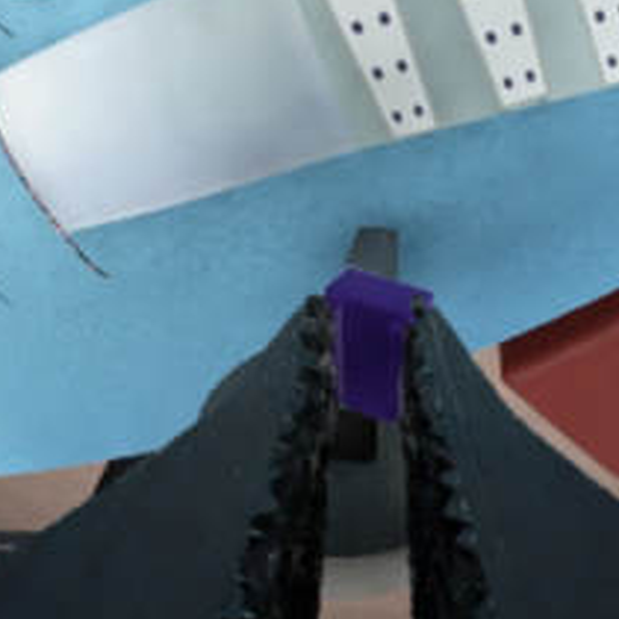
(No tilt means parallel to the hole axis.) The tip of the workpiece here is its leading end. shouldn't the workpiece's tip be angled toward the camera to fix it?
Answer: no

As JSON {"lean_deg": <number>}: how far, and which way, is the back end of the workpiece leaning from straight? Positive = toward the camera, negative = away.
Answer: {"lean_deg": -5}

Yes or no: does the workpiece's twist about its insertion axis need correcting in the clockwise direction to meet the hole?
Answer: No

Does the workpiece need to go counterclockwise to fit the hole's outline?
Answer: Yes

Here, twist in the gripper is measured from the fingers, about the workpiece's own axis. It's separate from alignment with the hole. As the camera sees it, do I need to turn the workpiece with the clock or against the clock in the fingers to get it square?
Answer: against

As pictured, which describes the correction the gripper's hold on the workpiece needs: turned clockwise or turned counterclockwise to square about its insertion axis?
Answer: It needs to be turned counterclockwise.

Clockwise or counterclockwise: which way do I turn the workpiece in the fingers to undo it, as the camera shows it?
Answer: counterclockwise

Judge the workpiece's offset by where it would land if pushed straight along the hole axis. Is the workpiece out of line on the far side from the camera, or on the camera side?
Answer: On the camera side, 2.6 mm.

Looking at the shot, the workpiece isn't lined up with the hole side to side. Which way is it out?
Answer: Right

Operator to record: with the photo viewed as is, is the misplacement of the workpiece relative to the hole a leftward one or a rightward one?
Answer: Rightward
